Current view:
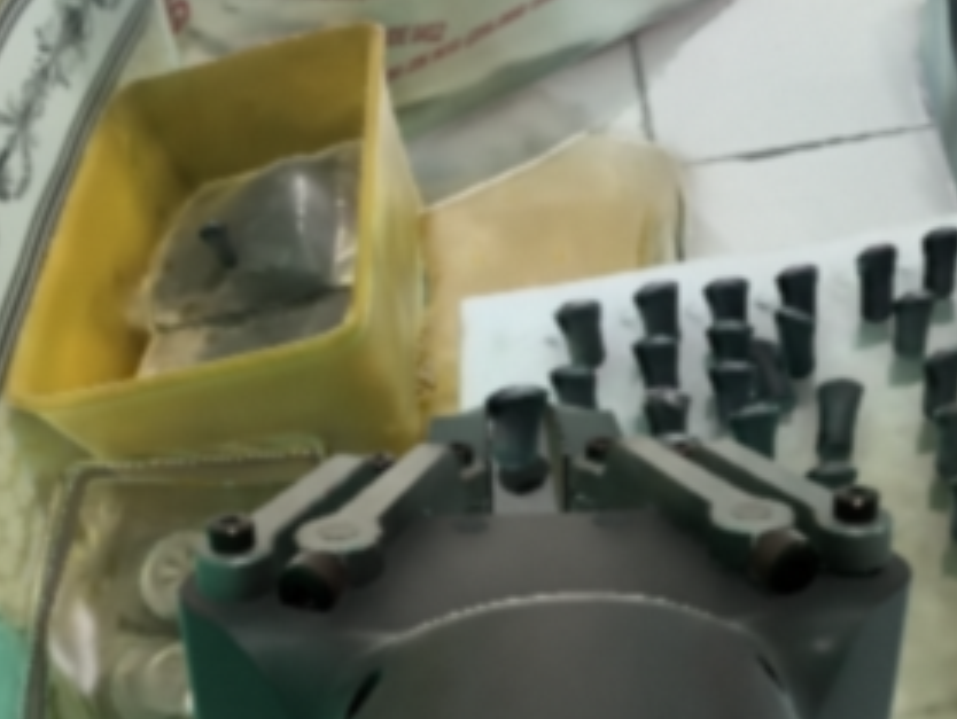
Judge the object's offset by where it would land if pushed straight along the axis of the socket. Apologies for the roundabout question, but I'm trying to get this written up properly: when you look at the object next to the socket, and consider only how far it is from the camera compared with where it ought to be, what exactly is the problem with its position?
It's too close to the camera
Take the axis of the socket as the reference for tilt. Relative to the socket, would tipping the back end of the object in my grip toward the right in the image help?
No
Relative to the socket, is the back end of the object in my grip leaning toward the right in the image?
Yes
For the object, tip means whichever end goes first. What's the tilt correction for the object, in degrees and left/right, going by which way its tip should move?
12° right
